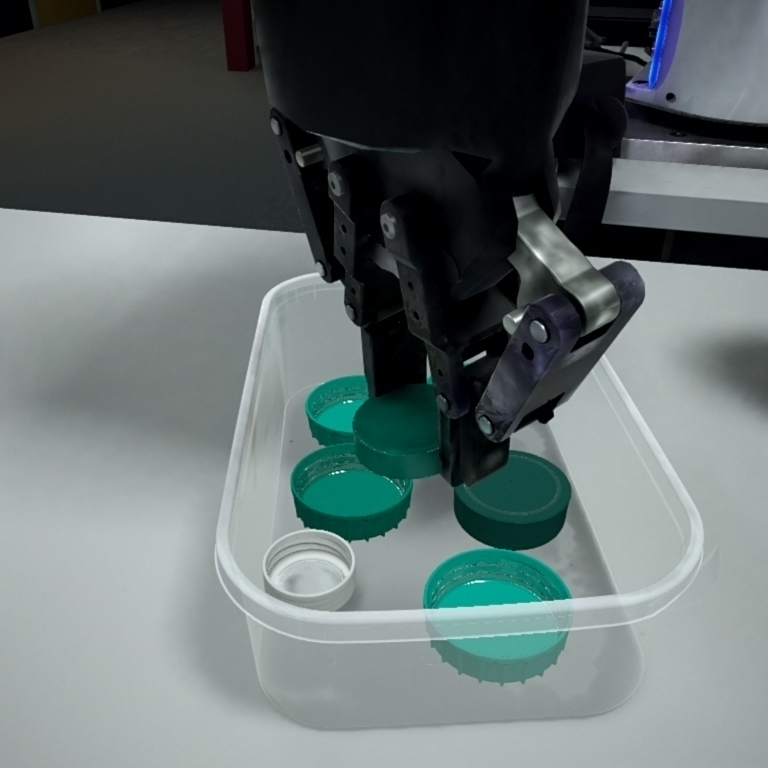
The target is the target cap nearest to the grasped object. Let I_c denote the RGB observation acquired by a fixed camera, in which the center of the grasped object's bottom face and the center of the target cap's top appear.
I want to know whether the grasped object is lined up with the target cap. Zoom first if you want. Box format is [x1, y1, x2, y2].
[140, 250, 550, 660]
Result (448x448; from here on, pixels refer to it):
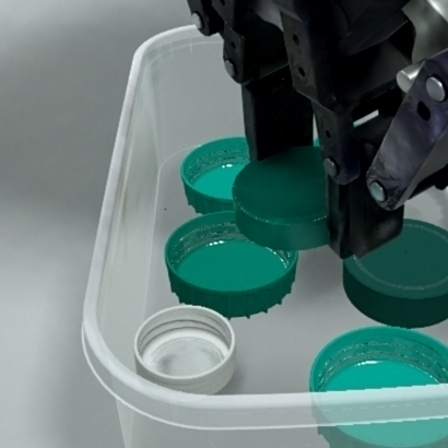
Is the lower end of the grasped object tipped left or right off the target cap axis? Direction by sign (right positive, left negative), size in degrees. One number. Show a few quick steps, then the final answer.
Lower end at [299, 208]
10 mm back along its center line: [296, 183]
If it were straight, that would be at [300, 181]
The difference has a component of 4.0 px left
At about 3.2 px/mm, that's 4.0 / 3.2 = 1.2 mm
Its top leans asin(1.2 / 10) = 7° that way, so its lower end points right
Answer: 7
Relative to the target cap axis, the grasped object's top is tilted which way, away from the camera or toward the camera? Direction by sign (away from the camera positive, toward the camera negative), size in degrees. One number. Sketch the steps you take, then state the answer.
If it were straight, the grasped object would be seen about 55° from end-on
It's seen about 52° from end-on
Its top leans 55 - 52 = 3° toward the camera, so its lower end points away from the camera
Answer: -3
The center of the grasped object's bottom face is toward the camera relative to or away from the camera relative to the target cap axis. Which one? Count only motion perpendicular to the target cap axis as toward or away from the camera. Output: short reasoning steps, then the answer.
Lower end at [299, 208], target cap at [231, 247]
Gap along the axis ≈ 4.4 mm
Pushed straight on, it lands at [299, 219]
Its miss has a component of 28.7 px away from the camera
Scale that way ≈ 1.92 px/mm
Offset = 28.7 / 1.92 = 14.9 mm
Answer: Away
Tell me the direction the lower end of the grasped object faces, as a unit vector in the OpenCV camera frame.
[0.12, 0.82, 0.56]
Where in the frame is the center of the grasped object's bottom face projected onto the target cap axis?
[231, 236]
